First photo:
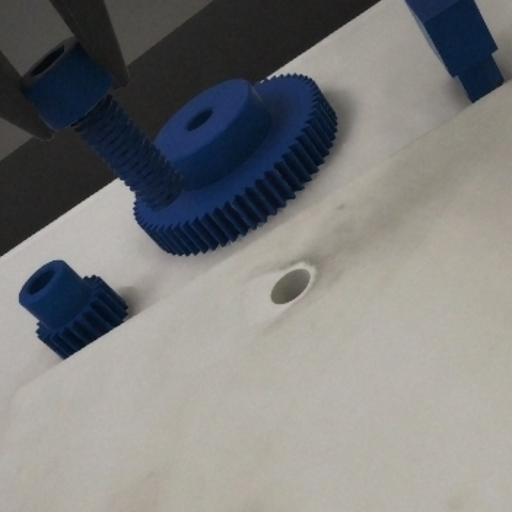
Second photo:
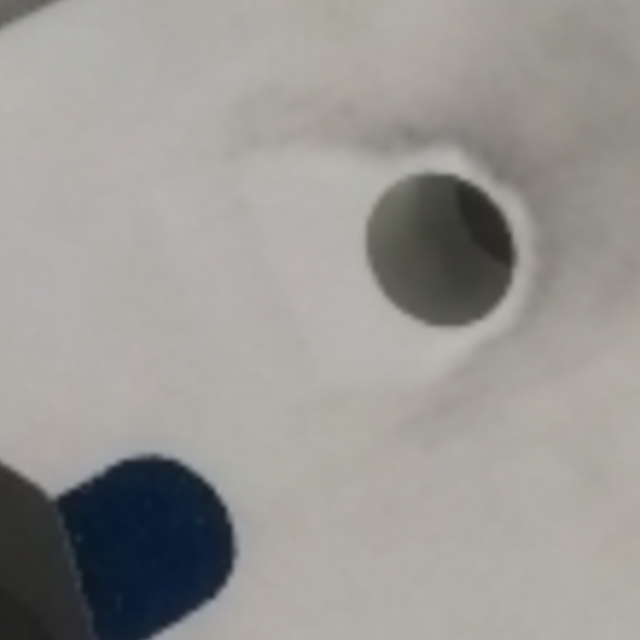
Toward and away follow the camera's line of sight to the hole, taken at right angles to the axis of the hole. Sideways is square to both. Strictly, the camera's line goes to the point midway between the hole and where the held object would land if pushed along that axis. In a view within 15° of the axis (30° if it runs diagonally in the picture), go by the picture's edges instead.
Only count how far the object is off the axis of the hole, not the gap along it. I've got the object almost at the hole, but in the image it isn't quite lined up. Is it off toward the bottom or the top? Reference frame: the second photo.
bottom

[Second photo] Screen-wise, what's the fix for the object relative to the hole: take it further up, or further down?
Take it further up on the screen.

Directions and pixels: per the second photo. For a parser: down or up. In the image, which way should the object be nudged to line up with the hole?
up

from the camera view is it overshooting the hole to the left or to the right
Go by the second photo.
to the left

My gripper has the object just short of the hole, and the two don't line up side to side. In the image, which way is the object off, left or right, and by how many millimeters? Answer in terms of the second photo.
Left, 1.2 mm

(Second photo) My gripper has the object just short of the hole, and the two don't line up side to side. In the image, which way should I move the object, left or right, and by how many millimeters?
Right, 1.2 mm
